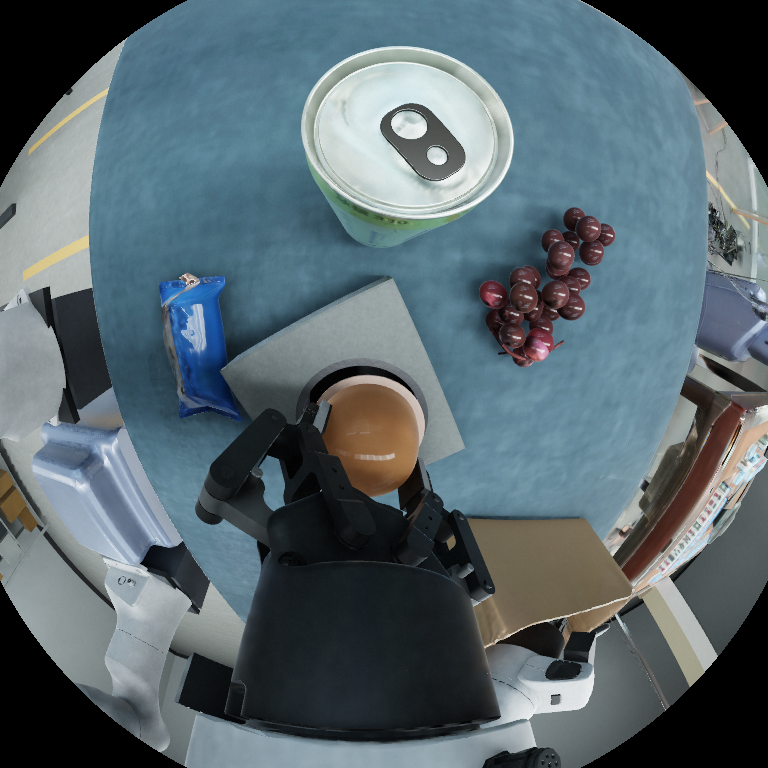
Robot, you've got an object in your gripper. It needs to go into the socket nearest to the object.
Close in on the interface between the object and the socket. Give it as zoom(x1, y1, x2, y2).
zoom(230, 250, 480, 500)
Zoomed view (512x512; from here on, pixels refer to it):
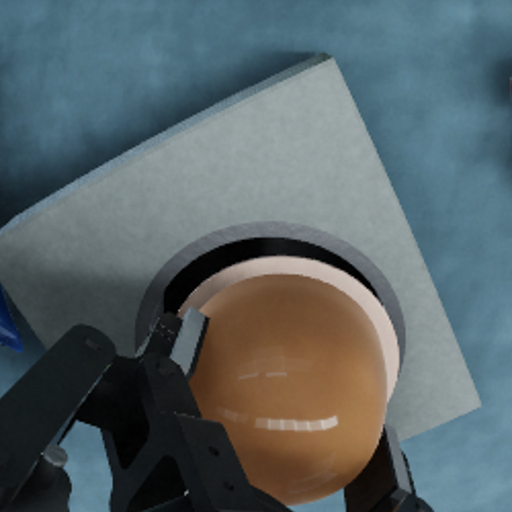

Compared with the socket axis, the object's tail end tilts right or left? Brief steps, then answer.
Leading end at (282, 365)
50 mm back along its center line: (280, 454)
If it were straight, that would be at (285, 460)
The difference has a component of 4.8 px left
At about 3.62 px/mm, that's 4.8 / 3.62 = 1.3 mm
Its tail end leans asin(1.3 / 50) = 1° that way, so its leading end points right
Answer: left

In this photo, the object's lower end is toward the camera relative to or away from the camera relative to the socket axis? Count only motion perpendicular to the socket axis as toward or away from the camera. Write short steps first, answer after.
Leading end at (282, 365), socket at (270, 352)
Gap along the axis ≈ 4.2 mm
Pushed straight in, it lands at (282, 359)
Its miss has a component of 7.7 px away from the camera
Scale that way ≈ 2.43 px/mm
Offset = 7.7 / 2.43 = 3.2 mm
Answer: away
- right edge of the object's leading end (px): (397, 364)
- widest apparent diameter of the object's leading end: 231 px
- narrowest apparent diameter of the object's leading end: 201 px
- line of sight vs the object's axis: 30°
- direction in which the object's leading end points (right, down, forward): [-0.04, -0.36, 0.93]
